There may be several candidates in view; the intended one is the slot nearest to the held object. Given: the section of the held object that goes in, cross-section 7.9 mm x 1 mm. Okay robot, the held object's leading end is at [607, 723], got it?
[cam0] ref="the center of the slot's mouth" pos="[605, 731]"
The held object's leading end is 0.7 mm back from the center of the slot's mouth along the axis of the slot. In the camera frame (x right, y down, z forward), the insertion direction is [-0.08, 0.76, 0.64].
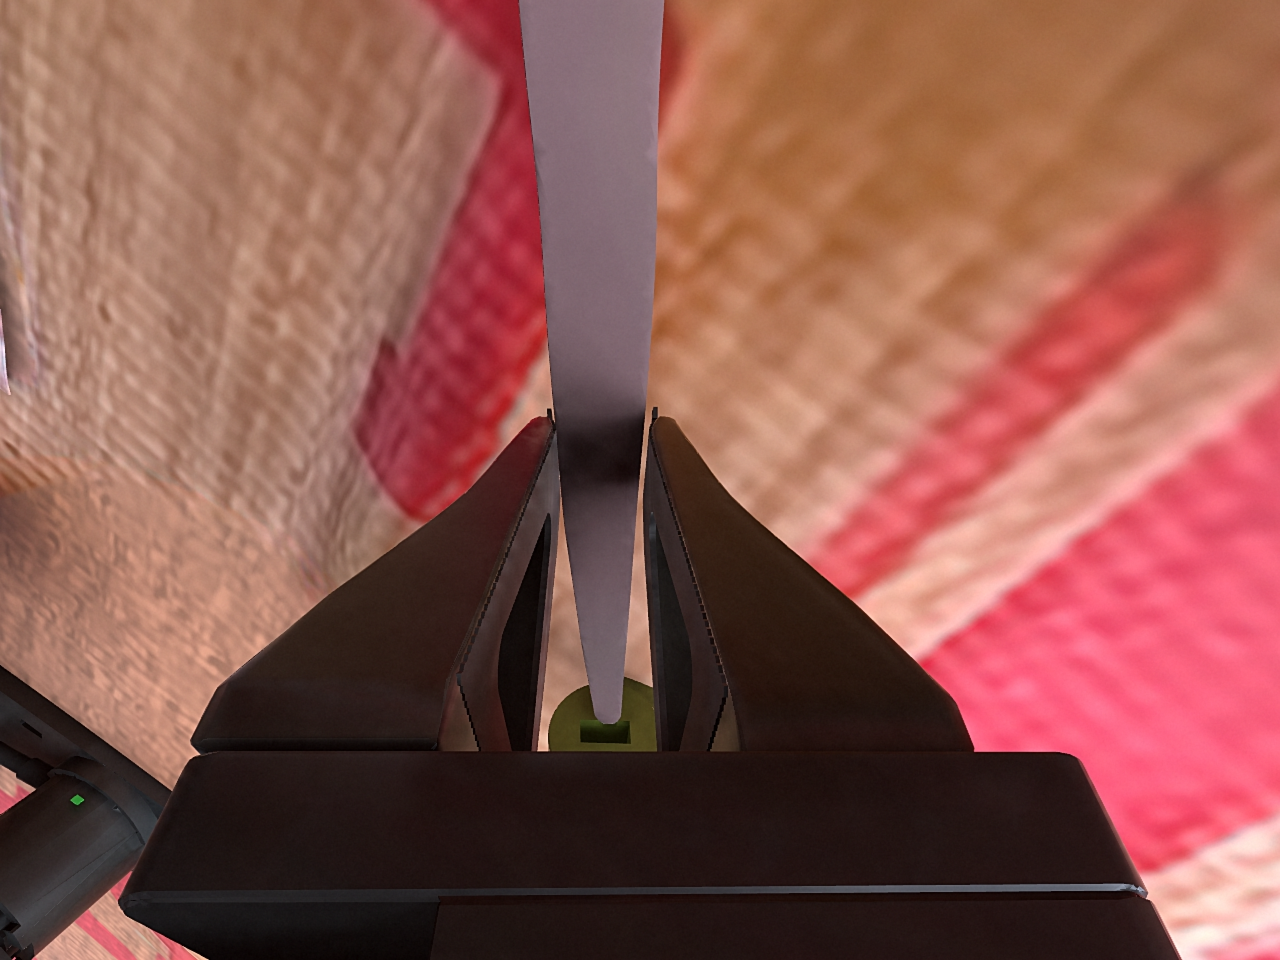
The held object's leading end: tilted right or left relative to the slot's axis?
Right
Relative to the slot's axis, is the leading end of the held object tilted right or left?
Right
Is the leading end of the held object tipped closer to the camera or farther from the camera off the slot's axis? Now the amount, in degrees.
Closer, 8 degrees
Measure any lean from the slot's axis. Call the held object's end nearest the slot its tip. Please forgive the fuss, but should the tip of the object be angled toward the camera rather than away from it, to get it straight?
No
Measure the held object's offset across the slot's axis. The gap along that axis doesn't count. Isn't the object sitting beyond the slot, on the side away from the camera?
Yes
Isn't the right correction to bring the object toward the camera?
Yes
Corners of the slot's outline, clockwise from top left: [580, 719], [630, 721], [630, 743], [578, 742]
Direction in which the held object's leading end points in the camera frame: [-0.02, 0.84, 0.54]
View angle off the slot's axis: 29 degrees
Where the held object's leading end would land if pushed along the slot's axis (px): [607, 724]
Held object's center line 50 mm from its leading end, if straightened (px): [619, 595]
